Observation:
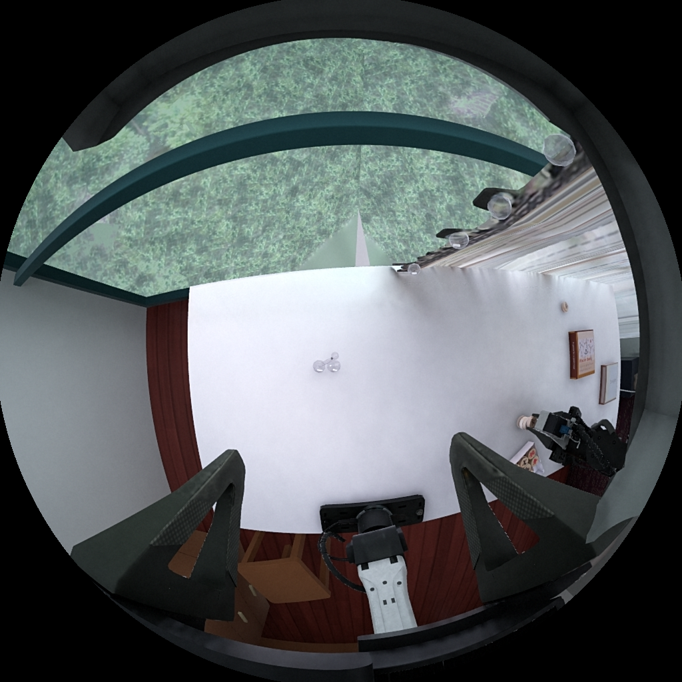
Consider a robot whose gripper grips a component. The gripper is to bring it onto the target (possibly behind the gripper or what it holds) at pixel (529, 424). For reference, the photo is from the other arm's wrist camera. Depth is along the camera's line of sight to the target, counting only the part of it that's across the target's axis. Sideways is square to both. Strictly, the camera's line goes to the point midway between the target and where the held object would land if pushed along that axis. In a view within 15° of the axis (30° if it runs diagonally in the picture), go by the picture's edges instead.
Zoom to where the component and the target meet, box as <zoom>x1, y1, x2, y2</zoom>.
<zoom>480, 370, 580, 470</zoom>
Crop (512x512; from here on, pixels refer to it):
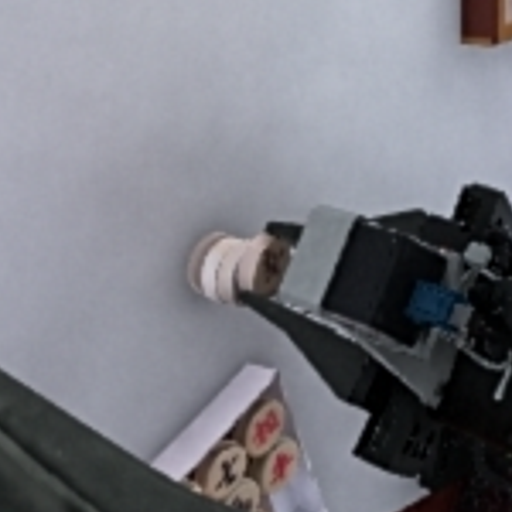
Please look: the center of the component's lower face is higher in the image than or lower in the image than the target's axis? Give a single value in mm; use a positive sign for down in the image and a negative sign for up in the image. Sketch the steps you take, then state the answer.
Leading end at (256, 263), target at (252, 276)
Gap along the axis ≈ 1.8 mm
Pushed straight on, it lands at (254, 262)
Its miss has a component of 13.3 px up in the image
Scale that way ≈ 2.52 px/mm
Offset = 13.3 / 2.52 = 5.3 mm
Answer: -5.3
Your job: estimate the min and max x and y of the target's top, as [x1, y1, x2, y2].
[231, 245, 273, 306]
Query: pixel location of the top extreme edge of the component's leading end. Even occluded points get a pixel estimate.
(268, 232)
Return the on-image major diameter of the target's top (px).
65 px
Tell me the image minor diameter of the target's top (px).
38 px
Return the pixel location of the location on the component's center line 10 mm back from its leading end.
(273, 269)
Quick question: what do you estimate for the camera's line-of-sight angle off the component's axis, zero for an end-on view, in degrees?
51°
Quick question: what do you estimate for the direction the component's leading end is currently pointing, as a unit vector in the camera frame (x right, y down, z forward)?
[-0.04, 0.03, 1.00]
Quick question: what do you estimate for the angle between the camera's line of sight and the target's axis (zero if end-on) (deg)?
49°
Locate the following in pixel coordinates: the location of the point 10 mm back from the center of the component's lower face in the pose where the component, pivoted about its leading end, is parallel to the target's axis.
(272, 269)
